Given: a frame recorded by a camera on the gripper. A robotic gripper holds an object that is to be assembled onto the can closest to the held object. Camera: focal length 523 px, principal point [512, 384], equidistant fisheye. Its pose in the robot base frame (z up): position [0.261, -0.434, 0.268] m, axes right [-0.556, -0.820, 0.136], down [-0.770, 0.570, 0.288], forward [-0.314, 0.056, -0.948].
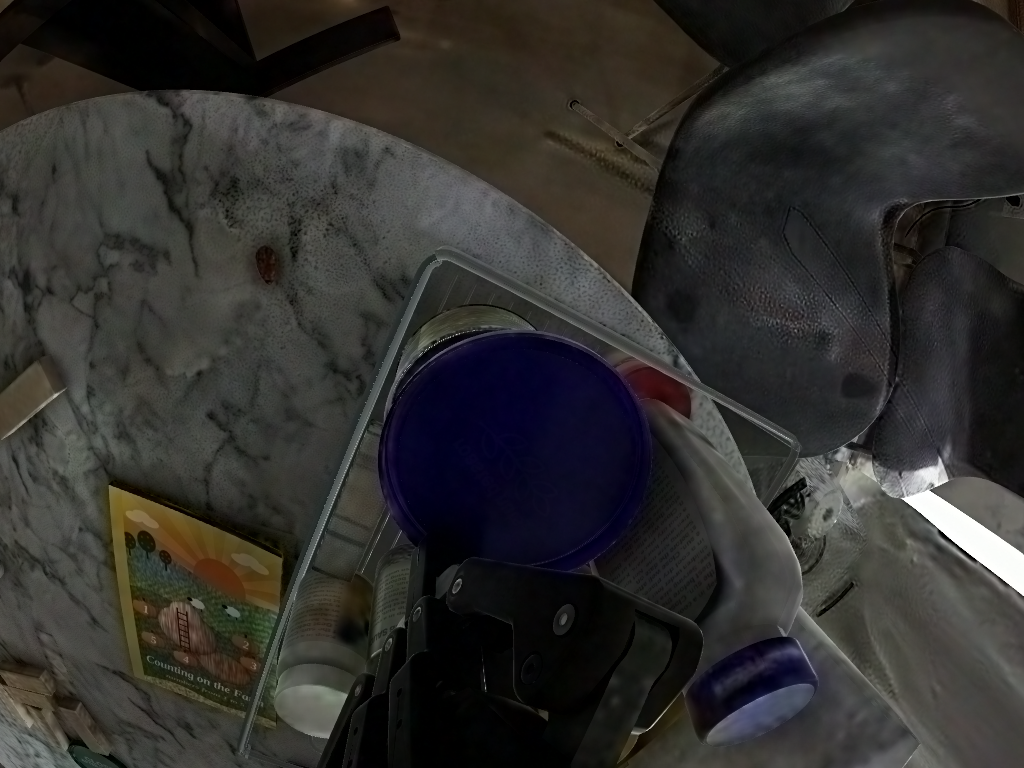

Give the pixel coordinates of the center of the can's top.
[487, 429]
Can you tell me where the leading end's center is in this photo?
[515, 461]
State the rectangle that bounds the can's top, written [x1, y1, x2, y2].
[383, 326, 589, 518]
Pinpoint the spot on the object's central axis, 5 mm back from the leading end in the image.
[516, 467]
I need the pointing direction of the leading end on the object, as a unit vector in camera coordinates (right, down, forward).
[-0.07, -0.26, 0.96]
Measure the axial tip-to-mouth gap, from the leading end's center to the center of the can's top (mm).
47.9 mm
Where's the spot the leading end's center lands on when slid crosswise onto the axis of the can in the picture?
[501, 483]
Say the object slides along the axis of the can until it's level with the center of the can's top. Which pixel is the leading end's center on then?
[498, 411]
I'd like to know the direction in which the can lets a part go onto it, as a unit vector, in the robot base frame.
[0.00, 0.00, -1.00]
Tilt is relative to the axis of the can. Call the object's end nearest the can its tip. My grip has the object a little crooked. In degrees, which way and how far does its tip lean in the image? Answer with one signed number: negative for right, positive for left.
-3.0°
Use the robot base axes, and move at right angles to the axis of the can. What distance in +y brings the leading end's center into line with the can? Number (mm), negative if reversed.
8.0
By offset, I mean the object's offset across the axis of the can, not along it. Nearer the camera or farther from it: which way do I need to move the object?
Farther from it.
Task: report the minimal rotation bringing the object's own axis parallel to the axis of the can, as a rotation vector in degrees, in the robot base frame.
[2, -4, 0]
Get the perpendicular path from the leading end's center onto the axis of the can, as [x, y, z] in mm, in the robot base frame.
[-3.7, 8.0, 0.0]
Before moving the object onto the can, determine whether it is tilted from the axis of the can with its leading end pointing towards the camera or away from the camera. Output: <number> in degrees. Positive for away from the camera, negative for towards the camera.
2.7
